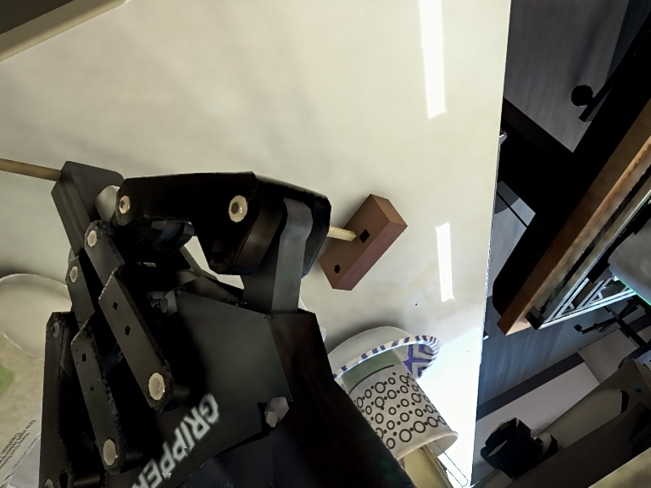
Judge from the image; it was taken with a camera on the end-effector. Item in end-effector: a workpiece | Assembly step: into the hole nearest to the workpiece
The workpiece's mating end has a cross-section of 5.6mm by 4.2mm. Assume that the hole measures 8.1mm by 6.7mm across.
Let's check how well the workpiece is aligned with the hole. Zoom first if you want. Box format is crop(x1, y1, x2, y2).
crop(290, 180, 390, 280)
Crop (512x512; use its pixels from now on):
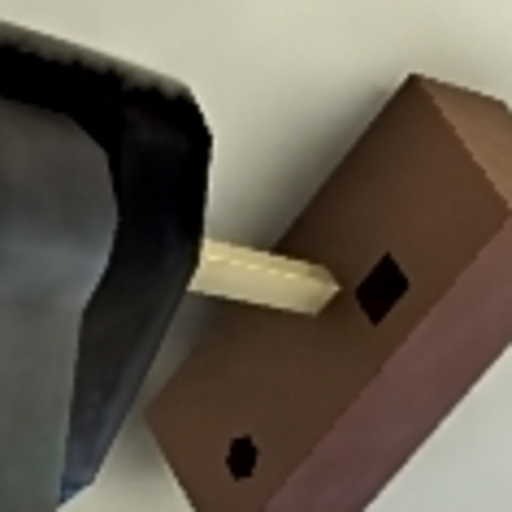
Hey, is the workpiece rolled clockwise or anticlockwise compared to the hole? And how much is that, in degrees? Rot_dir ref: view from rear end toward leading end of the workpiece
Hard to tell from this view: somewhere between 20° clockwise and 13° anticlockwise. I'd look again from closer, or from another side.
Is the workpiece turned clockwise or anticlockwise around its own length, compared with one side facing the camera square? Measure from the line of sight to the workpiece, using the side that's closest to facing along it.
Clockwise
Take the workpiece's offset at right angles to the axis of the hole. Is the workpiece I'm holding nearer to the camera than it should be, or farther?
It's farther than it should be.
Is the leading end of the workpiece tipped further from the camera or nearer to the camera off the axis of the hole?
Further
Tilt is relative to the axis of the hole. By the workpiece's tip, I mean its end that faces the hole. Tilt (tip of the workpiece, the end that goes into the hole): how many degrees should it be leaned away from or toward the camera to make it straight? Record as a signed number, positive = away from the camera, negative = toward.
-12°
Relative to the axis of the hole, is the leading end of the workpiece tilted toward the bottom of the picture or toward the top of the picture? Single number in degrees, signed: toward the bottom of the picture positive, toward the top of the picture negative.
0
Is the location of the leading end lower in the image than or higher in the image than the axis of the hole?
Lower
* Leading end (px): [318, 290]
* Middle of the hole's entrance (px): [381, 289]
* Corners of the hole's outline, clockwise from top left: [388, 249], [411, 285], [375, 328], [352, 293]
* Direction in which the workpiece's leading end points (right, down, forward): [0.60, 0.10, 0.80]
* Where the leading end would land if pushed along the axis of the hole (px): [328, 292]
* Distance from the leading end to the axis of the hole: 9.9 mm
